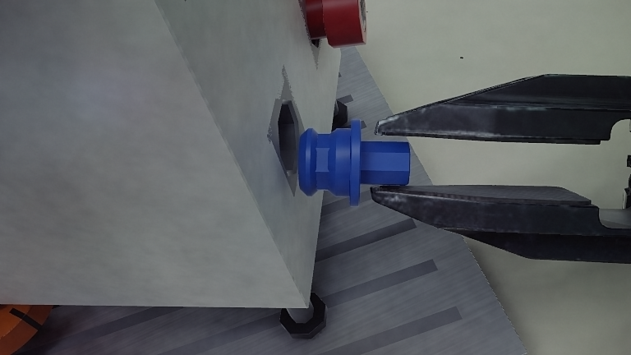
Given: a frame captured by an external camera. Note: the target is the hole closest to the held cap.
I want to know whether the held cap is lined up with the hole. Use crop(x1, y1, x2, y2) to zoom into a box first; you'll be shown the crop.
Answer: crop(170, 60, 430, 320)
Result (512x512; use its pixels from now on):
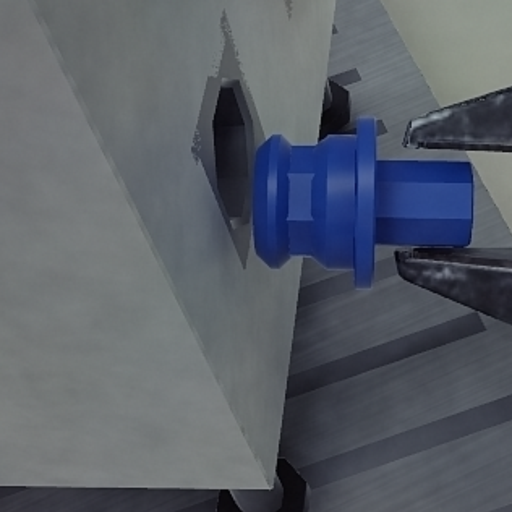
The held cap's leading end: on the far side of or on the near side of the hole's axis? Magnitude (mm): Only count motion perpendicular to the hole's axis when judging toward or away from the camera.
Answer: Near side, 7 mm
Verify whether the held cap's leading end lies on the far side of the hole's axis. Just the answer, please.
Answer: No
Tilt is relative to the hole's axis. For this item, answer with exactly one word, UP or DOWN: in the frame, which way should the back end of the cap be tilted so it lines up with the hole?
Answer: UP
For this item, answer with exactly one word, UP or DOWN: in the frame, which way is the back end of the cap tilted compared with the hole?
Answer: DOWN
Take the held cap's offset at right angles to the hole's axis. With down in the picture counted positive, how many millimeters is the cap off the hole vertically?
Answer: 7 mm
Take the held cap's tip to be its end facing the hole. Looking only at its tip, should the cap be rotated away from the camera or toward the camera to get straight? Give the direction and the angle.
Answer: Away from the camera, 9°
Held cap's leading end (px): (258, 201)
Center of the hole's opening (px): (234, 152)
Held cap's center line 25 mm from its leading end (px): (446, 204)
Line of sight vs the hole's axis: 74°
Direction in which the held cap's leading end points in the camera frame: [-1.00, -0.02, 0.06]
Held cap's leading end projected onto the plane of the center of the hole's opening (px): (223, 203)
